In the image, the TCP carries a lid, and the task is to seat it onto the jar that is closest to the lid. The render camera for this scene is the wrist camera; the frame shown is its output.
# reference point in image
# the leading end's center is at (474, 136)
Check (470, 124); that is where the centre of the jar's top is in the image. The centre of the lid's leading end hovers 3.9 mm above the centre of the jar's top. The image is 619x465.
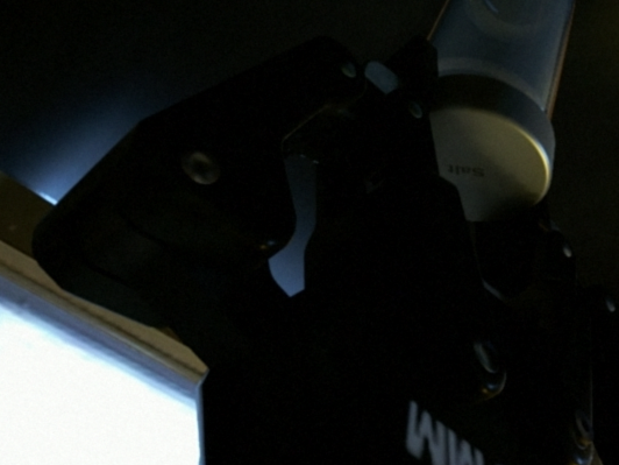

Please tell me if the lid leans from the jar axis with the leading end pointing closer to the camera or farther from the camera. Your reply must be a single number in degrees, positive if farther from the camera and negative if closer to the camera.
1

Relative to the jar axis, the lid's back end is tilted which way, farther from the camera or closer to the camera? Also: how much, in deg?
1° closer

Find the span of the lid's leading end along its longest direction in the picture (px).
159

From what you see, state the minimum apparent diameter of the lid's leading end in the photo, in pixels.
113

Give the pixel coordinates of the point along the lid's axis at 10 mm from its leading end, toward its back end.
(468, 161)

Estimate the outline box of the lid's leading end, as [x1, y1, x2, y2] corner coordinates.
[397, 72, 554, 189]

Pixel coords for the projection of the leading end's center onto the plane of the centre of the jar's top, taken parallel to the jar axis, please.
(478, 126)
